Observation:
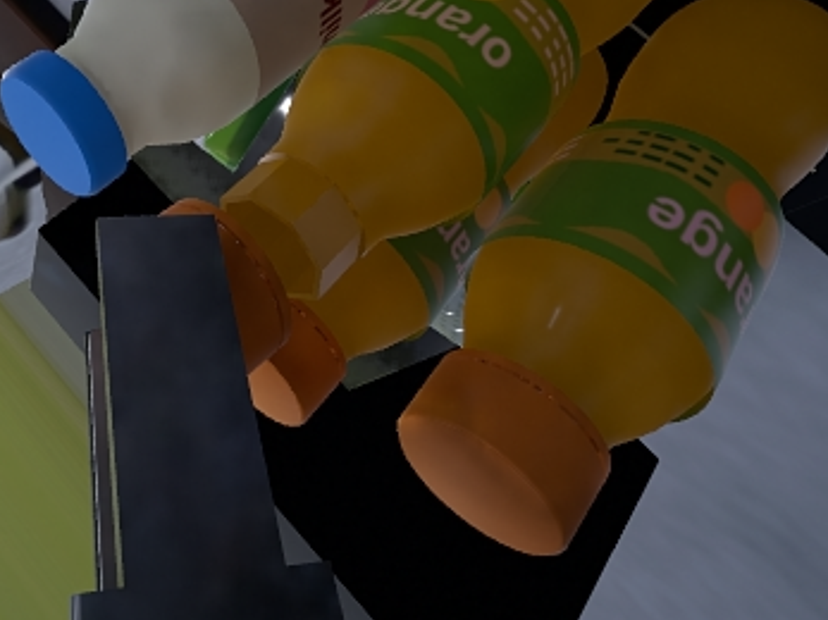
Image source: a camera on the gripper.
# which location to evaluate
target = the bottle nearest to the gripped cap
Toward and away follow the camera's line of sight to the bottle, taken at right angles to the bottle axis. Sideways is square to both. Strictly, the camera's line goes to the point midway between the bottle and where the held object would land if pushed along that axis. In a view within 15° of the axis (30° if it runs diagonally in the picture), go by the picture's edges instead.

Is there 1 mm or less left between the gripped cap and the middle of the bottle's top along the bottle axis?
no
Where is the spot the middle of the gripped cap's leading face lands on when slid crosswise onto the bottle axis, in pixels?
(231, 283)
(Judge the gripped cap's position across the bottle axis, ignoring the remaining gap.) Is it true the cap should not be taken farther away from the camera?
No
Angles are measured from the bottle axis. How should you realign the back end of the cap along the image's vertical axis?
Tilt it down
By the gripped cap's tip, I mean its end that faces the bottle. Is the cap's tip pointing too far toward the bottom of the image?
Yes
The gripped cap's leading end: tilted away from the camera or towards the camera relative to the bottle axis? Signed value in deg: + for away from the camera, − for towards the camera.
4.3
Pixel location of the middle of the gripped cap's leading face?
(227, 272)
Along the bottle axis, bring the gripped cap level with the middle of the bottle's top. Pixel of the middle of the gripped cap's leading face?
(264, 237)
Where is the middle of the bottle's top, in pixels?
(267, 248)
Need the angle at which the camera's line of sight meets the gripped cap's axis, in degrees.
62.6°
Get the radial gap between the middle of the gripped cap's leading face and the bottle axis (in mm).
3 mm
